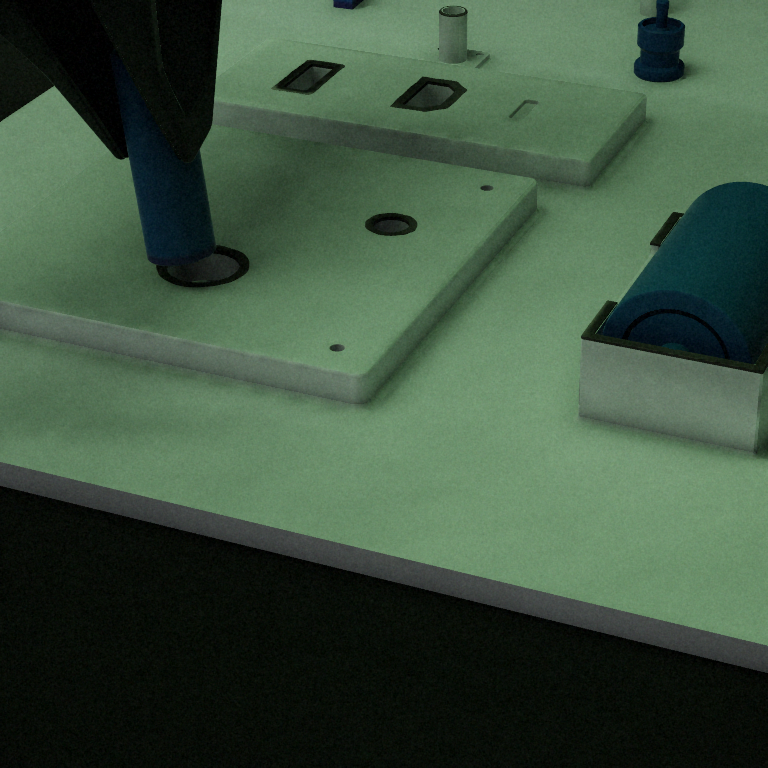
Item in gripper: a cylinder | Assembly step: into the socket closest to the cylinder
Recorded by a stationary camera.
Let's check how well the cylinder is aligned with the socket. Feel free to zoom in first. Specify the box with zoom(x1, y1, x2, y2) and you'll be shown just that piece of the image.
zoom(30, 60, 320, 350)
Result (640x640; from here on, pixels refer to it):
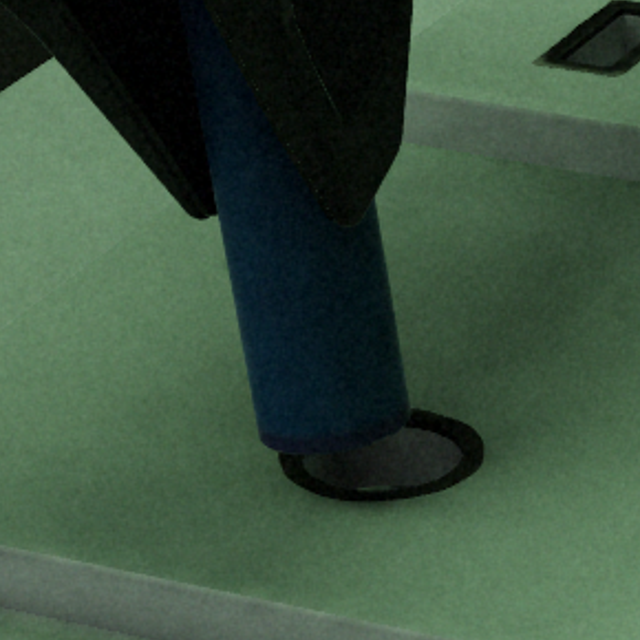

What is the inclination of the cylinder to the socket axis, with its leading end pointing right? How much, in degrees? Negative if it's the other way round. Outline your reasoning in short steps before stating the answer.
Leading end at (336, 428)
20 mm back along its center line: (303, 247)
If it were straight, that would be at (325, 253)
The difference has a component of 21.1 px left
At about 9.81 px/mm, that's 21.1 / 9.81 = 2.2 mm
Its upper end leans asin(2.2 / 20) = 6° that way, so its leading end points right
=> 6

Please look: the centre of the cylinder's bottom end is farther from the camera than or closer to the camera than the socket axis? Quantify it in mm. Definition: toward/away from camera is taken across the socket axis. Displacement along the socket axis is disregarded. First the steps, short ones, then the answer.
Leading end at (336, 428), socket at (382, 454)
Gap along the axis ≈ 6.4 mm
Pushed straight in, it lands at (339, 483)
Its miss has a component of 26.8 px closer to the camera
Scale that way ≈ 4.26 px/mm
Offset = 26.8 / 4.26 = 6.3 mm
=> Closer, 6.3 mm

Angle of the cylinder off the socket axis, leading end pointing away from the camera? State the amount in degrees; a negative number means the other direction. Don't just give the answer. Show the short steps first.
Leading end at (336, 428)
20 mm back along its center line: (303, 247)
If it were straight, that would be at (325, 253)
The difference has a component of 9.2 px farther from the camera
At about 4.0 px/mm, that's 9.2 / 4.0 = 2.3 mm
Its upper end leans asin(2.3 / 20) = 7° that way, so its leading end points closer to the camera
=> -7
